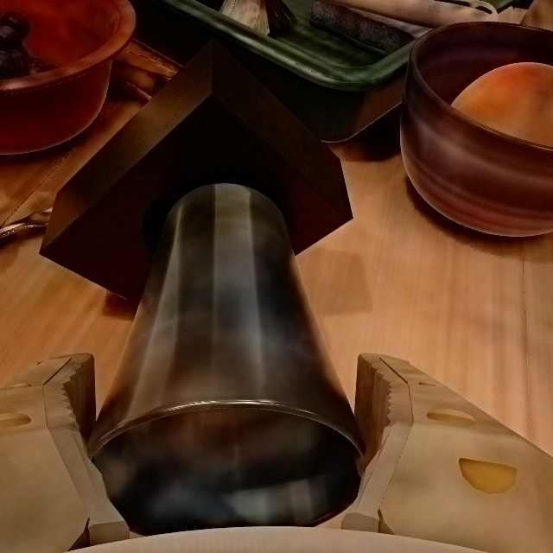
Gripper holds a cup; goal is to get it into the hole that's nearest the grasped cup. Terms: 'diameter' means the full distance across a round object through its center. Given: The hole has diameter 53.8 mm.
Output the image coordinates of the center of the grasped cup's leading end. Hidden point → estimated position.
(225, 230)

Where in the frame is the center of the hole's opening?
(208, 232)

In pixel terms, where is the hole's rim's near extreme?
(208, 181)

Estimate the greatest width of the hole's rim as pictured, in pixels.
132 px

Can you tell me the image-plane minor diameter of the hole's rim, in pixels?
94 px

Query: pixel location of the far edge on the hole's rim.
(208, 276)

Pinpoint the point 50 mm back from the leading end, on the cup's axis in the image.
(225, 323)

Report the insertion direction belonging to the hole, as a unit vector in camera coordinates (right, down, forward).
[-0.06, -0.75, 0.65]

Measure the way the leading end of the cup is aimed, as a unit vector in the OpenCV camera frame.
[-0.06, -0.68, 0.73]

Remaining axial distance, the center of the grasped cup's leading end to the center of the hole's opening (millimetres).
4.3 mm

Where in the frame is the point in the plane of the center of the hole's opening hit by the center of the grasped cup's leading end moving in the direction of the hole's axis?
(225, 223)

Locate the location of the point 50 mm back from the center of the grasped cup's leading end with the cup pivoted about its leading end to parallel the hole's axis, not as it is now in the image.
(226, 333)

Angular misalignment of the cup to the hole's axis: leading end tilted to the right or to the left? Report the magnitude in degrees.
0°

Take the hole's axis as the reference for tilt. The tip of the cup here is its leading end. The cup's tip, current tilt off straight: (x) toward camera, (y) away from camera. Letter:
y

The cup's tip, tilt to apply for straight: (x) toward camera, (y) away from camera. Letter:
x

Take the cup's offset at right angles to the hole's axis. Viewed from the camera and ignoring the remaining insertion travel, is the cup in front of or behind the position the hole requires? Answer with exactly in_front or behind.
in_front

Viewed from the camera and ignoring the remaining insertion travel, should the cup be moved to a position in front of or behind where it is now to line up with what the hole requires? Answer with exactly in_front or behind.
behind
